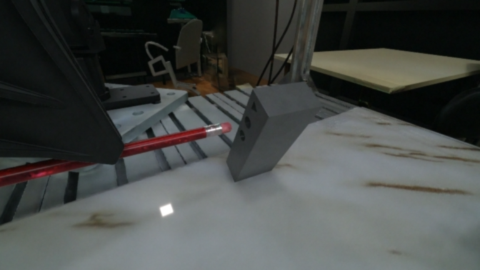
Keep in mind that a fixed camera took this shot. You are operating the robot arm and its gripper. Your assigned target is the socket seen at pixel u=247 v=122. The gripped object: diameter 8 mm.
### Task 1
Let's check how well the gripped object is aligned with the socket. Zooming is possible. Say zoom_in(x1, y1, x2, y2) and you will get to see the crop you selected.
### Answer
zoom_in(180, 70, 280, 170)
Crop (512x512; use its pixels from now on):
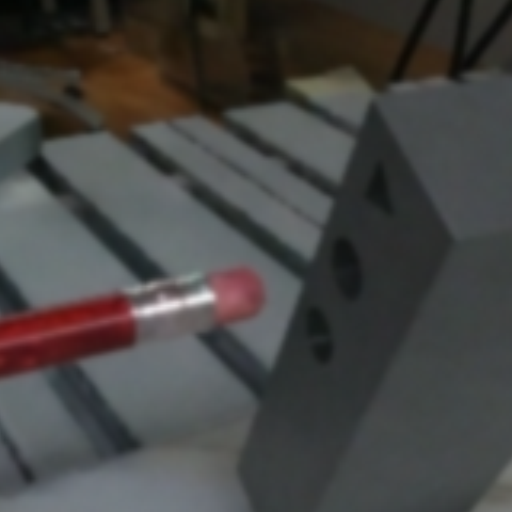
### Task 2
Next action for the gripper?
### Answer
Swing the gripped object's back end 7 degrees away from the camera, pivoting on its leading end. Shift the gripped object 7.4 mm toward the camera. Then slide it straight in.
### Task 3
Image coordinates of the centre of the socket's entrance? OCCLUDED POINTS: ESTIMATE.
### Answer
(346, 269)
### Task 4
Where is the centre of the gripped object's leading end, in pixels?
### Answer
(254, 290)
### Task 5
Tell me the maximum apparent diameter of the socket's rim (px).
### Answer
65 px
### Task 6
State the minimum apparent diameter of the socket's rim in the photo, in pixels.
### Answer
28 px
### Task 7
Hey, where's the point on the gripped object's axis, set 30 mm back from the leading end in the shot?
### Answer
(44, 337)
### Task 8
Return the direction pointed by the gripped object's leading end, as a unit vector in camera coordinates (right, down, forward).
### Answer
[0.84, -0.21, 0.50]
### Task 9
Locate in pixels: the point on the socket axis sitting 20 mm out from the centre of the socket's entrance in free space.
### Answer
(208, 298)
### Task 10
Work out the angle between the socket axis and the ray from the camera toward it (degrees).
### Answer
64 degrees
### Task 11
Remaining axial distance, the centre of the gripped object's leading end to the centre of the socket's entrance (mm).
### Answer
10.8 mm
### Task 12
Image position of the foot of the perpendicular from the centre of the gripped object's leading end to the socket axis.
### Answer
(273, 284)
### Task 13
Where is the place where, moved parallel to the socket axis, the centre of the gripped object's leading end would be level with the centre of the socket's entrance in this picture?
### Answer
(324, 275)
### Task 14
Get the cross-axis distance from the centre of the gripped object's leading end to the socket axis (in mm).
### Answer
7.4 mm
